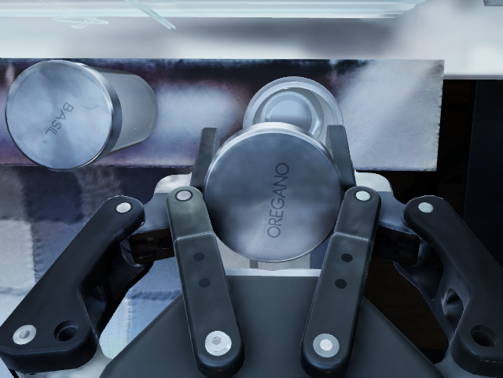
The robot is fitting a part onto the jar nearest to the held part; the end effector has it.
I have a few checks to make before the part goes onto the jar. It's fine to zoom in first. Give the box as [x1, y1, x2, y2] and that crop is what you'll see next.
[110, 60, 370, 320]
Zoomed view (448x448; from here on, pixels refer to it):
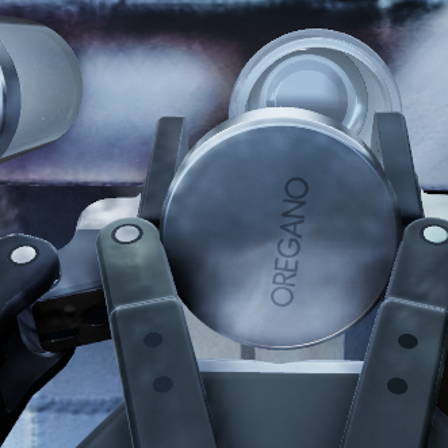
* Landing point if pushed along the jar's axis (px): x=280, y=192

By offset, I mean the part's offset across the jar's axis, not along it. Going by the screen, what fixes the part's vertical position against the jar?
Bring it higher

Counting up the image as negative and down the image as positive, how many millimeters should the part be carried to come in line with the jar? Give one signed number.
-16 mm
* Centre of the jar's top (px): x=317, y=122

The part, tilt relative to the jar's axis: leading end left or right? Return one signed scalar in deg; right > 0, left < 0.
0

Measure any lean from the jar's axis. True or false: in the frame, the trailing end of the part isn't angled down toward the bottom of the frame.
False

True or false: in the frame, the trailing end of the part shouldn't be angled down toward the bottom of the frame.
True

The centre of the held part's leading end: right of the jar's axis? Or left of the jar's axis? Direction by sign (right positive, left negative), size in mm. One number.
-8

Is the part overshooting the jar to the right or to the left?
left

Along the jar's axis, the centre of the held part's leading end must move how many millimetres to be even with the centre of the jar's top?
Can't tell exactly when looking along the axis: probably 16 to 37 mm. A side view would settle it.
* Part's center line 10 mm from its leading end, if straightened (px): x=280, y=229
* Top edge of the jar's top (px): x=318, y=36
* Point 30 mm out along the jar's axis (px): x=323, y=134
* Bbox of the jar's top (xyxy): [233, 36, 401, 205]
